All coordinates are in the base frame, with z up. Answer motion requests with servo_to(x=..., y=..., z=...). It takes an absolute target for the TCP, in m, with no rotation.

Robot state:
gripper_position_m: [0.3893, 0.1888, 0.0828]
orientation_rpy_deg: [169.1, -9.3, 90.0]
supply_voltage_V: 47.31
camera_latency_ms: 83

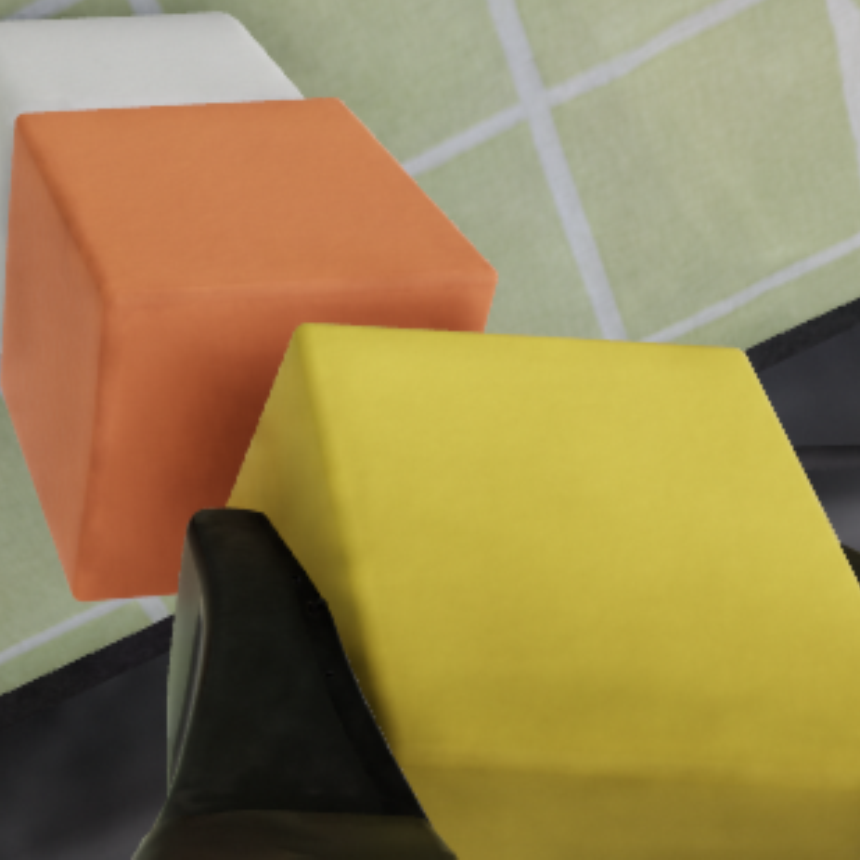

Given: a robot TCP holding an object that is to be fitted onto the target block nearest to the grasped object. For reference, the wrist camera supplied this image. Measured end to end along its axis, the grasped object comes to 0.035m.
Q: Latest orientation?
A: [169.1, -9.3, 90.0]
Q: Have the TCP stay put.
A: servo_to(x=0.3893, y=0.1888, z=0.0828)
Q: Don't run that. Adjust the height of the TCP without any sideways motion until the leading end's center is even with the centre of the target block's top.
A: servo_to(x=0.3893, y=0.1888, z=0.0735)
